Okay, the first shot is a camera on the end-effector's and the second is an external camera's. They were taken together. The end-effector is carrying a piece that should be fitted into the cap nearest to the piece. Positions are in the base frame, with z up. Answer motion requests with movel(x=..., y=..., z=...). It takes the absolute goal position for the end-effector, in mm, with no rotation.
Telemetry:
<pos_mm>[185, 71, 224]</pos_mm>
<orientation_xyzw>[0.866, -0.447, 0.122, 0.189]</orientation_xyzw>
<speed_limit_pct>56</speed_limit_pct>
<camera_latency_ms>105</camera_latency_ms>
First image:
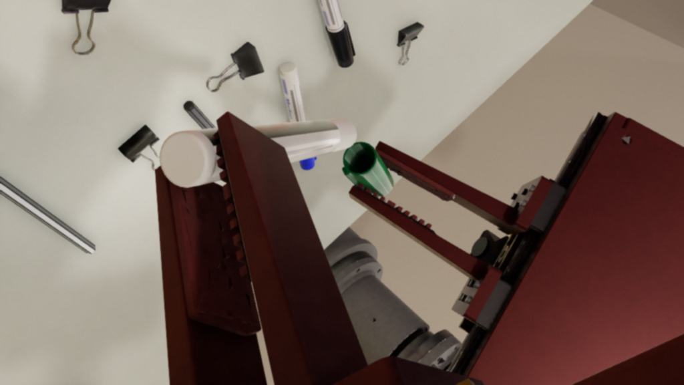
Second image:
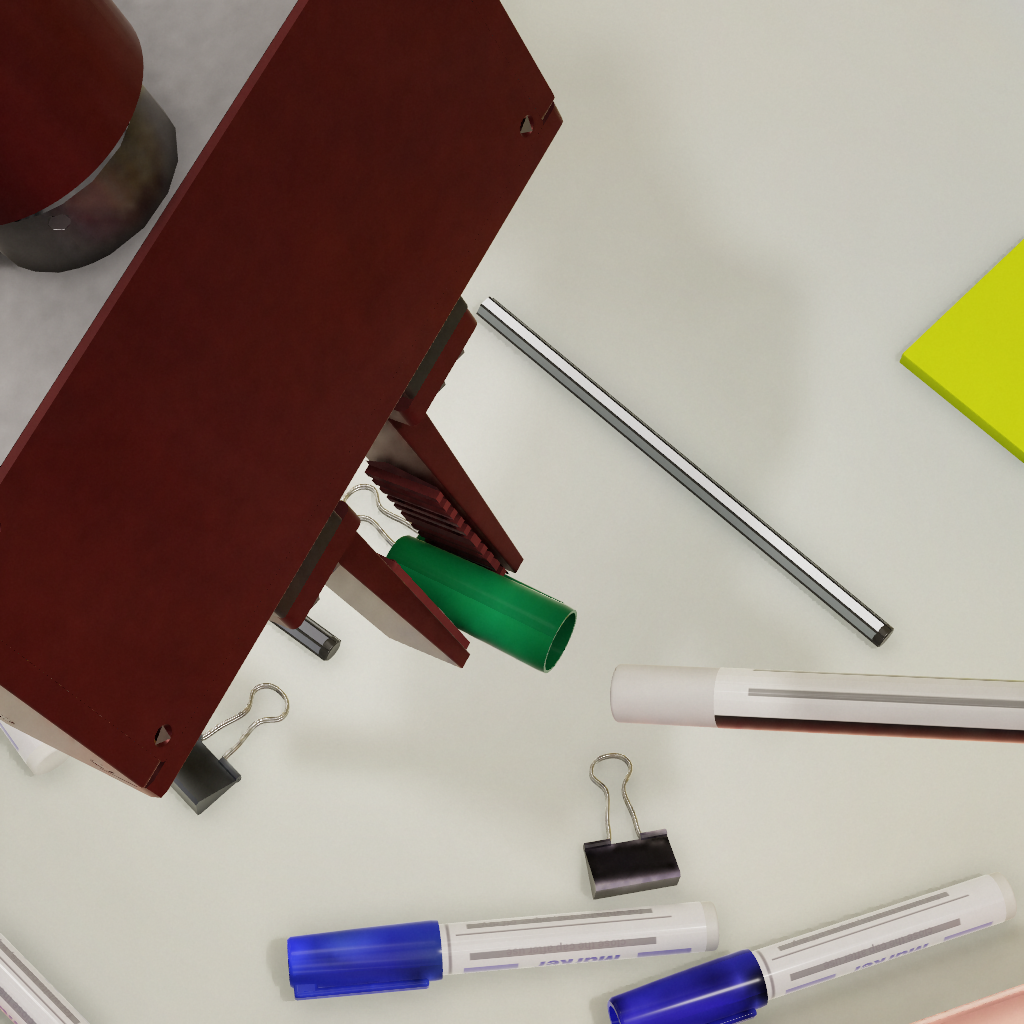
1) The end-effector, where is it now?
[185, 71, 224]
